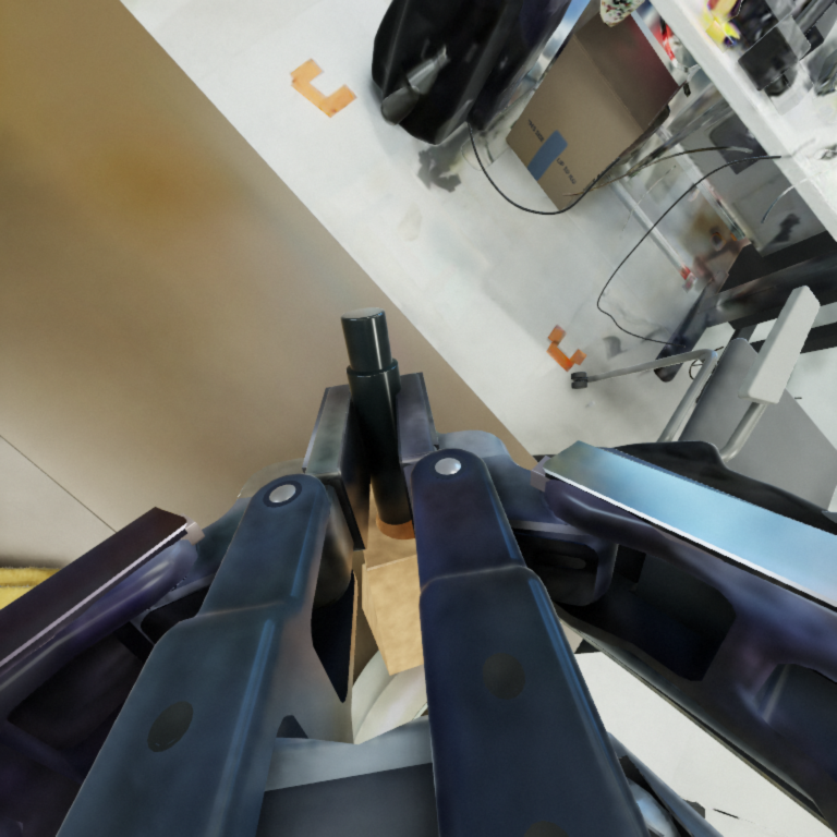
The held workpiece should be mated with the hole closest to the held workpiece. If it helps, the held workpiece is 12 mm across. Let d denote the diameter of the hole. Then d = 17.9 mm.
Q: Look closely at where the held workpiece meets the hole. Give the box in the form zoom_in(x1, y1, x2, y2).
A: zoom_in(300, 410, 530, 640)
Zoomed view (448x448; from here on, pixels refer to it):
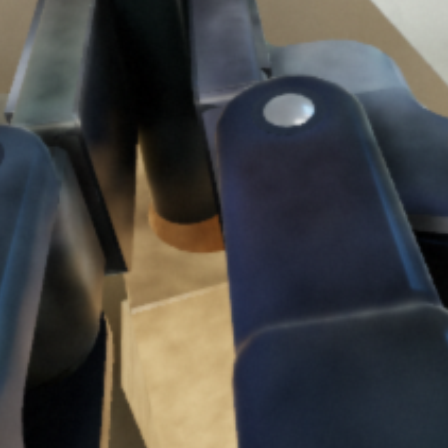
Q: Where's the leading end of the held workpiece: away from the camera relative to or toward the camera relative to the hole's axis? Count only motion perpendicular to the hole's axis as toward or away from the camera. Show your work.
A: Leading end at [192, 195], hole at [209, 205]
Gap along the axis ≈ 0.9 mm
Pushed straight in, it lands at [192, 200]
Its miss has a component of 8.2 px away from the camera
Scale that way ≈ 4.76 px/mm
Offset = 8.2 / 4.76 = 1.7 mm
Final answer: away
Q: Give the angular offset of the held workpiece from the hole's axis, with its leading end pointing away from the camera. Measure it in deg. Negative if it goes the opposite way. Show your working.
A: Leading end at [192, 195]
30 mm back along its center line: [160, 19]
If it were straight, that would be at [166, 17]
The difference has a component of 1.4 px toward the camera
At about 3.7 px/mm, that's 1.4 / 3.7 = 0.4 mm
Its rear end leans asin(0.4 / 30) = 1° that way, so its leading end points away from the camera
Final answer: 1
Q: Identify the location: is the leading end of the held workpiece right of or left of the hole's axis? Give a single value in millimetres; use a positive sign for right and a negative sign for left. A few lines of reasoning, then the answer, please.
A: Leading end at [192, 195], hole at [209, 205]
Gap along the axis ≈ 0.9 mm
Pushed straight in, it lands at [192, 200]
Its miss has a component of 15.6 px left
Scale that way ≈ 6.82 px/mm
Offset = 15.6 / 6.82 = 2.3 mm
Final answer: -2.3
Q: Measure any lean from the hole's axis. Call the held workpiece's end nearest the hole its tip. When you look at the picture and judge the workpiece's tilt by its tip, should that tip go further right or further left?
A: The tip should go further left.
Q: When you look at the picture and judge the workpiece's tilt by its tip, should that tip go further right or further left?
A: The tip should go further left.
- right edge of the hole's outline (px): [269, 196]
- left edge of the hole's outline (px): [147, 215]
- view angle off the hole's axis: 47 degrees
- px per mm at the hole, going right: 6.9
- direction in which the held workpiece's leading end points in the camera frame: [0.11, 0.86, 0.49]
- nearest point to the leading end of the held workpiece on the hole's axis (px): [208, 201]
